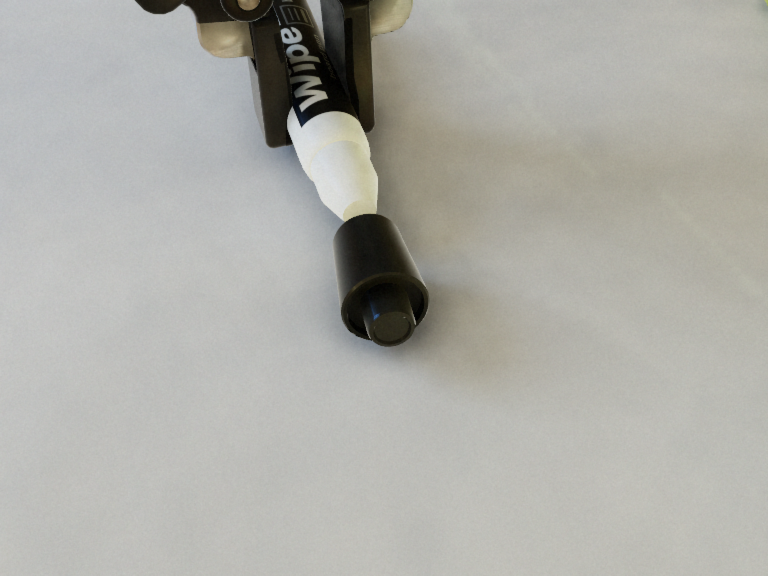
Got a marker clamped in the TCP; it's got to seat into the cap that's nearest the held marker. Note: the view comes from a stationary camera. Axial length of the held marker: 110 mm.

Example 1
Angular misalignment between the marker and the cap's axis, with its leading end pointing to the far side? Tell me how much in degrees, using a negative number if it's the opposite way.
4.7
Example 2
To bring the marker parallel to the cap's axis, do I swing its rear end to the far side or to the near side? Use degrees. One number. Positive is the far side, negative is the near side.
4.7
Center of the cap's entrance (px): (366, 241)
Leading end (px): (359, 213)
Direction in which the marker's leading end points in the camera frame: [0.27, 0.67, -0.69]
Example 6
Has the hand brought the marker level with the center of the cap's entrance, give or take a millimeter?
No
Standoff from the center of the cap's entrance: 10 mm
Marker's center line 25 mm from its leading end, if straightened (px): (342, 153)
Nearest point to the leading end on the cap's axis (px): (358, 213)
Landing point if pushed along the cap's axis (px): (367, 240)
